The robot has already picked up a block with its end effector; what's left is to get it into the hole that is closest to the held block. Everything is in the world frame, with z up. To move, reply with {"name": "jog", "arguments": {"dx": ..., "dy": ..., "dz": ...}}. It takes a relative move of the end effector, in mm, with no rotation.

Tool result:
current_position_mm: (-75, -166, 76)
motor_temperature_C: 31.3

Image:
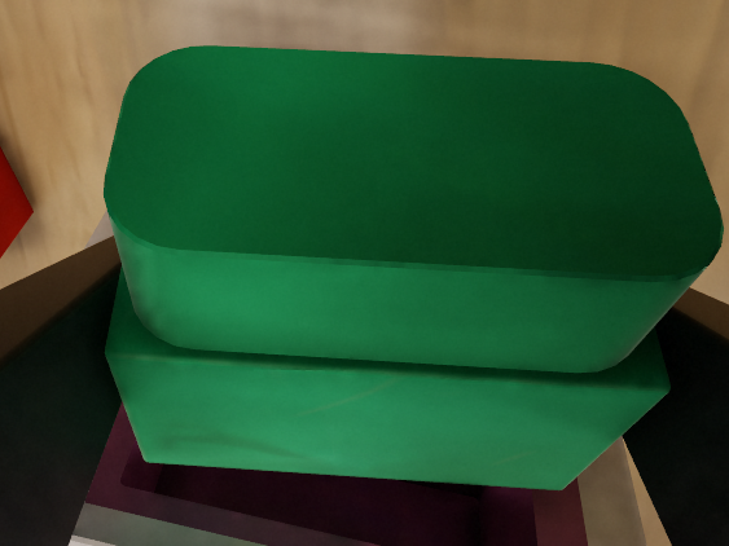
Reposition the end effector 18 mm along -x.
{"name": "jog", "arguments": {"dx": -18, "dy": 0, "dz": 0}}
